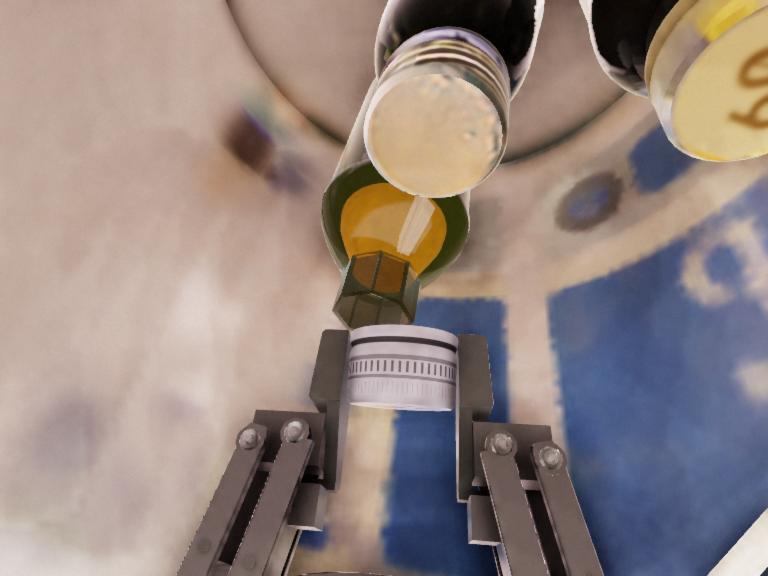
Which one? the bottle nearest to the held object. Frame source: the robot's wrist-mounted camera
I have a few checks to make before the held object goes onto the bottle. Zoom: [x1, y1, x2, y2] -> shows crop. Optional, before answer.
[260, 220, 550, 510]
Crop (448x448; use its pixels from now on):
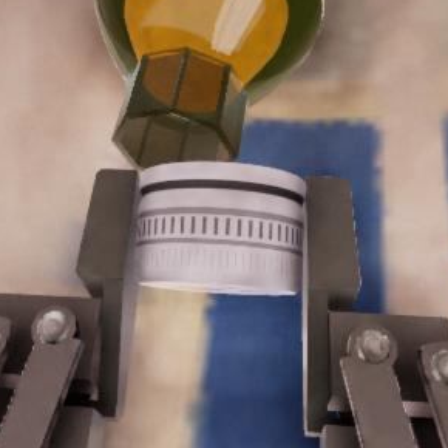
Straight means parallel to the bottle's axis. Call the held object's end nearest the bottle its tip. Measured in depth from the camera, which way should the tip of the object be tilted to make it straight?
Away from the camera
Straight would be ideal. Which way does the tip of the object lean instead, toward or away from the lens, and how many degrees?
Toward the lens, 20°
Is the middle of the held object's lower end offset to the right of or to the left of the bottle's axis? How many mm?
right, 9.7 mm
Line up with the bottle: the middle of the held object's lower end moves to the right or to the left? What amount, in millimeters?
left, 9.7 mm
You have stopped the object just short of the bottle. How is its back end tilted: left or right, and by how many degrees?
Right, 8°
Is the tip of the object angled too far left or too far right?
Too far left
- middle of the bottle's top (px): [174, 148]
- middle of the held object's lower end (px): [222, 181]
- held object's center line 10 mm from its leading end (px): [219, 238]
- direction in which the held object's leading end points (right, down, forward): [0.06, -0.95, 0.32]
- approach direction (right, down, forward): [0.18, -0.76, 0.62]
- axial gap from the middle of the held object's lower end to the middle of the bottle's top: 5.4 mm
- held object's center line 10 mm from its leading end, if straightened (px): [213, 230]
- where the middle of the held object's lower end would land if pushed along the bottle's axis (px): [226, 156]
